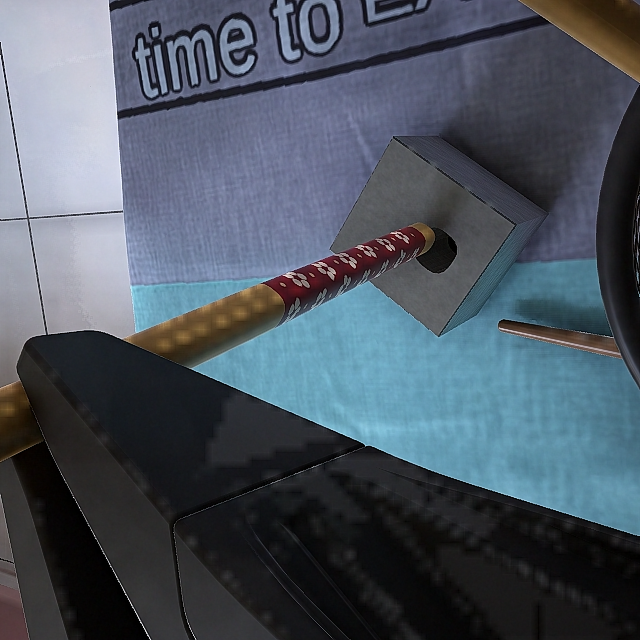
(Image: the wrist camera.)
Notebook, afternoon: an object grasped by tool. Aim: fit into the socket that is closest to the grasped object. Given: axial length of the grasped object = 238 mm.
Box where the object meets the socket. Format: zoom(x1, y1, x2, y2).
zoom(350, 150, 490, 290)
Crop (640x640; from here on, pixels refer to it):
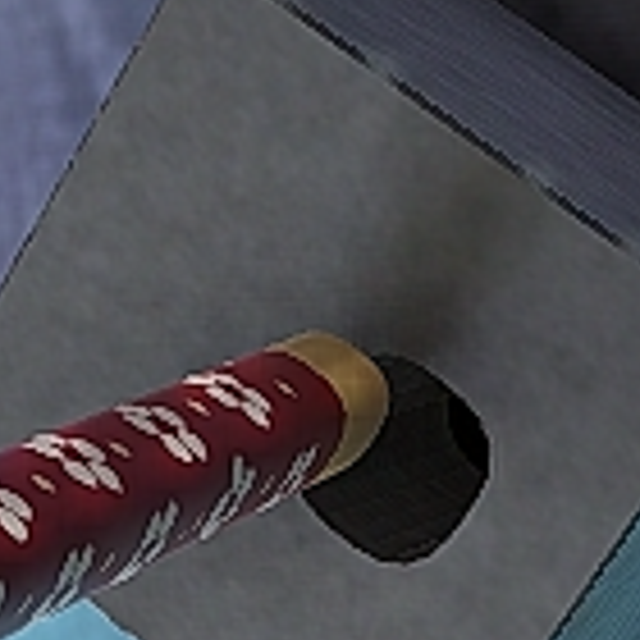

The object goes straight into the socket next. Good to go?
Not yet. Tilt the object's tail end 3 deg up in the image and 4 deg away from the camera, pivoting on its leading end. Shift the object 4.5 mm down in the image. Then guide it straight in.
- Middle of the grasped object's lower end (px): (328, 398)
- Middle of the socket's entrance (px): (390, 459)
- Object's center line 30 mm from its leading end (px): (139, 482)
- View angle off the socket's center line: 24 deg
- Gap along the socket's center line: 3.2 mm
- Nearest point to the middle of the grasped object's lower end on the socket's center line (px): (369, 466)
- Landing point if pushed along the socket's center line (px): (350, 392)
